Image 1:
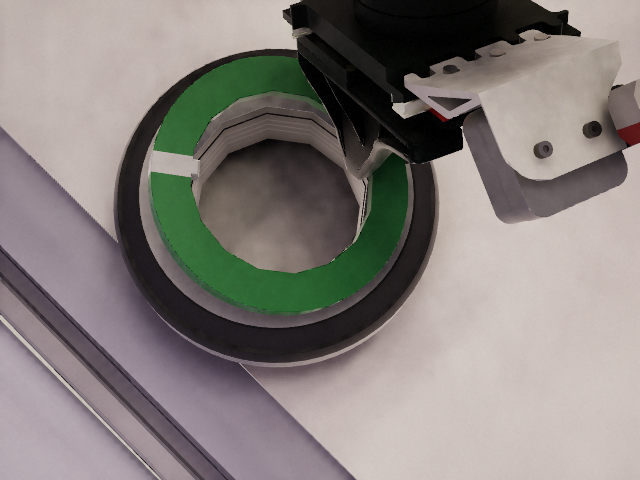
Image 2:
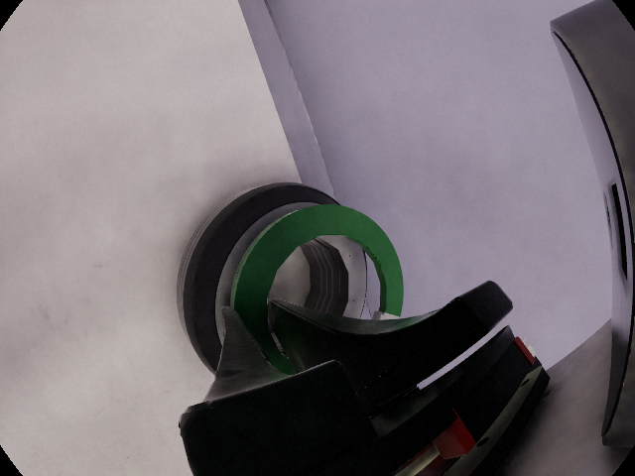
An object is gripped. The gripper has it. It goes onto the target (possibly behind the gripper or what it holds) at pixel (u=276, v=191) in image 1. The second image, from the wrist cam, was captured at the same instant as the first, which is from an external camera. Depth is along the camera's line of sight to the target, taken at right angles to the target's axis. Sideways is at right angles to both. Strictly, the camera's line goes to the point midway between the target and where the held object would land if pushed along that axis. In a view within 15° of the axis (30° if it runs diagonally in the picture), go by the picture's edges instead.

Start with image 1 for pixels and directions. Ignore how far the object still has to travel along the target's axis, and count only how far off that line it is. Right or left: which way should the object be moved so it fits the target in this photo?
left
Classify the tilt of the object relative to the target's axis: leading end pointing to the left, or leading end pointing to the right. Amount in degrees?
14° left
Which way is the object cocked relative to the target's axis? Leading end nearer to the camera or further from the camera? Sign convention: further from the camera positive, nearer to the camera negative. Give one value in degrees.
+1
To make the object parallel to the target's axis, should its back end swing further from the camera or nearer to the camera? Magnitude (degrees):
1° further
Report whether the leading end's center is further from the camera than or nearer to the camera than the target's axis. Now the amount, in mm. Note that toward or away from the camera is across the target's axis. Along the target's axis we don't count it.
3 mm nearer
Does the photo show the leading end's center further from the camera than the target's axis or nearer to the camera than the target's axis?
Nearer
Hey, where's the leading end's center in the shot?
(278, 186)
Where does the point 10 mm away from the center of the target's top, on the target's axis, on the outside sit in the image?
(276, 186)
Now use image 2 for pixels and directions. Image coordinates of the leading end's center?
(325, 302)
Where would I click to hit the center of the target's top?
(307, 300)
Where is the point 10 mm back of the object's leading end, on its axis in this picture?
(333, 304)
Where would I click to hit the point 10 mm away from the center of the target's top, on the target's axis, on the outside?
(317, 303)
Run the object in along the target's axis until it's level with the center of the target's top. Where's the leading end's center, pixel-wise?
(307, 296)
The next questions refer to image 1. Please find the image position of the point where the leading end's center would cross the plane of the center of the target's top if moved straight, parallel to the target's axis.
(278, 197)
